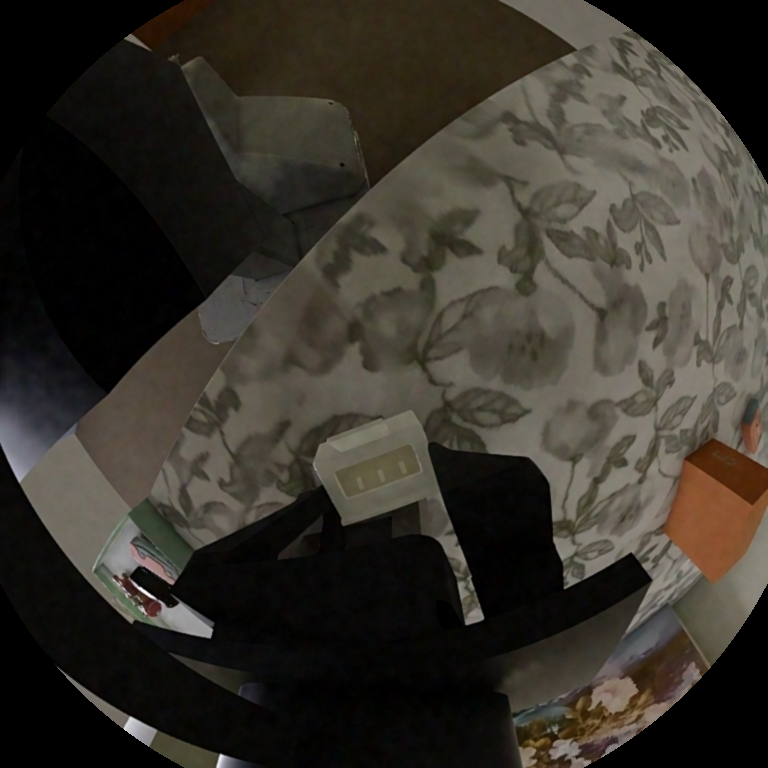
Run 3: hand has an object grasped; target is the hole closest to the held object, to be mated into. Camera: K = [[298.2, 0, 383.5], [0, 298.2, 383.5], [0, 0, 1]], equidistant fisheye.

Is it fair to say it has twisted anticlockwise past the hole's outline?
Yes
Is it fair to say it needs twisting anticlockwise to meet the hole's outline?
No
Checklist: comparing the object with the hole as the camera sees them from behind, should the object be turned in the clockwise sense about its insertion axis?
Yes
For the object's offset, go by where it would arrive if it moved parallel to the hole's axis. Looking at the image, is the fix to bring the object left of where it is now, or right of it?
The fix is to bring it left.
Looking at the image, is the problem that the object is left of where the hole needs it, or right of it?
It's right of it.
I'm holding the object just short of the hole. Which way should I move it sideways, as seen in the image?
Left.
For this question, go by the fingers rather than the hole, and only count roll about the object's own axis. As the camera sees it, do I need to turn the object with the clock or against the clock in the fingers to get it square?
with
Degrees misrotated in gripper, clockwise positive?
-8°
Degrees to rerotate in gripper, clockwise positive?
+8°
